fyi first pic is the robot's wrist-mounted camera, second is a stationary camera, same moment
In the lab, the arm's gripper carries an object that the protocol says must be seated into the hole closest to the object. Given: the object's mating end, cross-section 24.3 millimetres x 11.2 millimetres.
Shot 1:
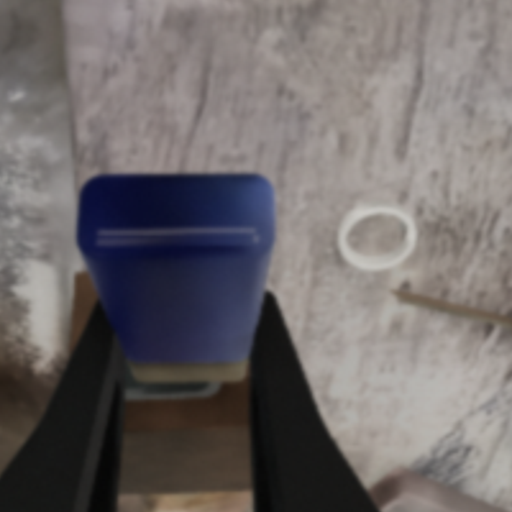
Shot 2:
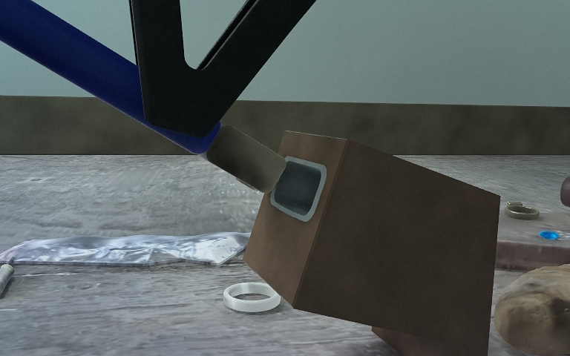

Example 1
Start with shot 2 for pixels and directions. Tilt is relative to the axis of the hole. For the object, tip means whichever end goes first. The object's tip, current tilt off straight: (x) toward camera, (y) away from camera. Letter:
x

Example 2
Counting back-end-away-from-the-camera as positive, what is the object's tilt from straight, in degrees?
5.0 degrees

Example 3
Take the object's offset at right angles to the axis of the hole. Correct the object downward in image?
Yes

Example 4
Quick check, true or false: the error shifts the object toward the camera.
False

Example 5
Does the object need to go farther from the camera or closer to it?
Closer to the camera, by 8.5 mm.

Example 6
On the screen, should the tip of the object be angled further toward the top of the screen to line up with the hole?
Yes
